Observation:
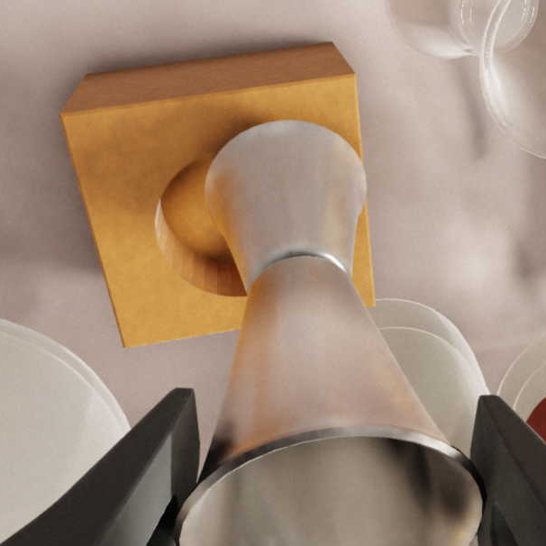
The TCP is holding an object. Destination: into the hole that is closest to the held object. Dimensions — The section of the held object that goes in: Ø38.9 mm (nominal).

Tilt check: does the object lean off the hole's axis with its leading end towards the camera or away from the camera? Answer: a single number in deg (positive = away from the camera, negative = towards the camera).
-9
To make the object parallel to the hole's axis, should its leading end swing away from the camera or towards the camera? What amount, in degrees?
away, 9°
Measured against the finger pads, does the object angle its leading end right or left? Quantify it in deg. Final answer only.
left, 8°
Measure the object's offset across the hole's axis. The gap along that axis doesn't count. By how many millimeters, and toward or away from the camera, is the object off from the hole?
13.3 mm toward the camera.
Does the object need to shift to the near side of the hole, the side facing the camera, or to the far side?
far
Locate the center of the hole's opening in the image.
(239, 226)
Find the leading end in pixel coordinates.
(286, 191)
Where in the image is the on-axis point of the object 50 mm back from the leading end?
(306, 336)
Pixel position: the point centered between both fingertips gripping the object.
(335, 421)
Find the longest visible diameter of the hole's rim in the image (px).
166 px
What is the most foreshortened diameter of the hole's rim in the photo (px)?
147 px
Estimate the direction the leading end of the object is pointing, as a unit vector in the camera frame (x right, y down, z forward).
[-0.13, -0.55, 0.82]
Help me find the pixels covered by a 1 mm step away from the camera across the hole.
3.4
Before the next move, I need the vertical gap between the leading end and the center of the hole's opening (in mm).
12.2 mm
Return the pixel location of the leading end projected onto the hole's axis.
(241, 247)
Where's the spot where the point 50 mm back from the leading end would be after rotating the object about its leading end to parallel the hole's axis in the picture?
(311, 301)
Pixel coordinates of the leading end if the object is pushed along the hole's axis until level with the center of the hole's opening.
(282, 173)
